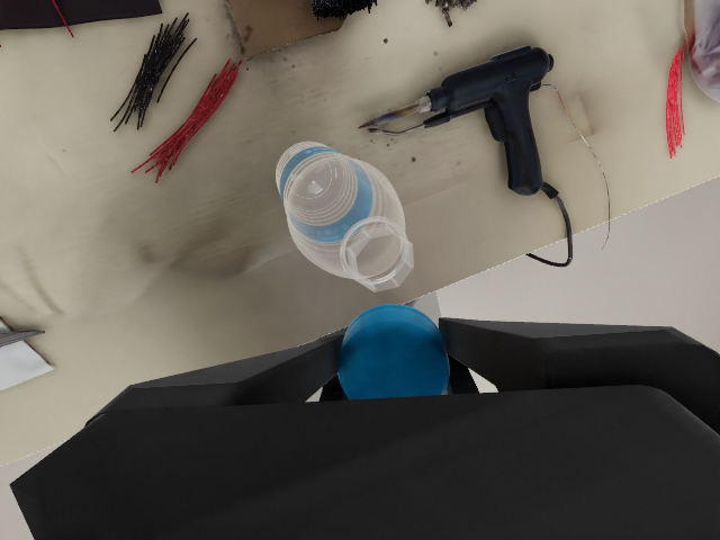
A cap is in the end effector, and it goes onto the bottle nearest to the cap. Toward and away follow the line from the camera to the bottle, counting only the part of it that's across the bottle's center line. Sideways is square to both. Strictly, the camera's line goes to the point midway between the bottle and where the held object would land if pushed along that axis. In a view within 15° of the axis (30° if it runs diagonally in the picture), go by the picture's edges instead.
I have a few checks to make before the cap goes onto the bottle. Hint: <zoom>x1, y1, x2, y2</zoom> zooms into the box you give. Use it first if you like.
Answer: <zoom>270, 160, 500, 390</zoom>
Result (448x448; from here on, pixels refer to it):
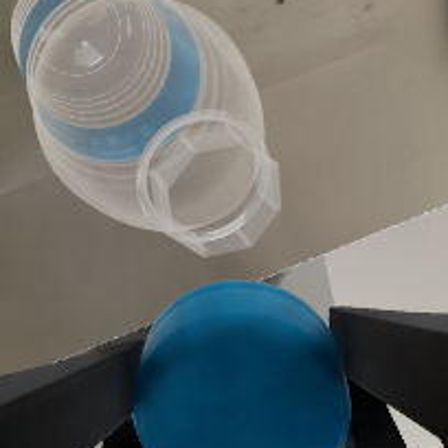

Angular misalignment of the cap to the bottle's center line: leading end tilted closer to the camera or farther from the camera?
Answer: Farther

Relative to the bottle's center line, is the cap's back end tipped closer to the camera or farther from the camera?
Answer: Closer

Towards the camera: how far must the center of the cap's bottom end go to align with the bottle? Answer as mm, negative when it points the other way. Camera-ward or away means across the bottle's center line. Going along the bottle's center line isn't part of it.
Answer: 7

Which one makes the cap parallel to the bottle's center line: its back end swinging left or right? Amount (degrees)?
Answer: Right, 12°
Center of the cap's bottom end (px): (239, 370)
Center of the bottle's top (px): (223, 199)
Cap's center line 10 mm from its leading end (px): (240, 403)
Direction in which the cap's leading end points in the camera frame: [0.08, -0.27, 0.96]

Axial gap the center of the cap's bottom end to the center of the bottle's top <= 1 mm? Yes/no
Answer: No
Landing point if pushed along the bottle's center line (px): (179, 267)
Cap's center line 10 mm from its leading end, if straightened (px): (262, 409)
